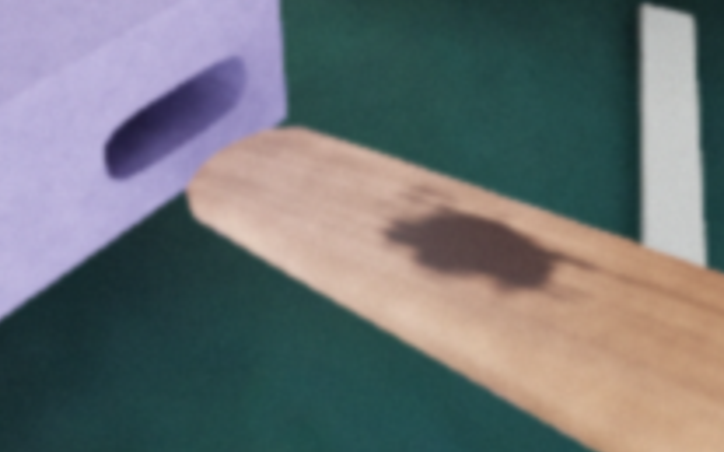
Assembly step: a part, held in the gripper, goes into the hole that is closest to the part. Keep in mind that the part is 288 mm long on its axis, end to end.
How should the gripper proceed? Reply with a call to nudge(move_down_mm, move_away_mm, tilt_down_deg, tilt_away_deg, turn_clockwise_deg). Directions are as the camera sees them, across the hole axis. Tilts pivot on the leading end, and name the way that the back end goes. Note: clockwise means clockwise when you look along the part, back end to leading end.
nudge(-2.2, -3.6, 3, 4, 0)
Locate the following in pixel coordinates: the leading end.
(219, 157)
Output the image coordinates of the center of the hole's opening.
(179, 116)
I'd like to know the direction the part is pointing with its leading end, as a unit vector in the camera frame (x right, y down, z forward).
[-0.70, -0.30, 0.65]
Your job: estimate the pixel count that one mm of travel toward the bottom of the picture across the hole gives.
7.1
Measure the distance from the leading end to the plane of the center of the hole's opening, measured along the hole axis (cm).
0.69 cm
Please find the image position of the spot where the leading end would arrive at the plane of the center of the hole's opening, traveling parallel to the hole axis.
(185, 138)
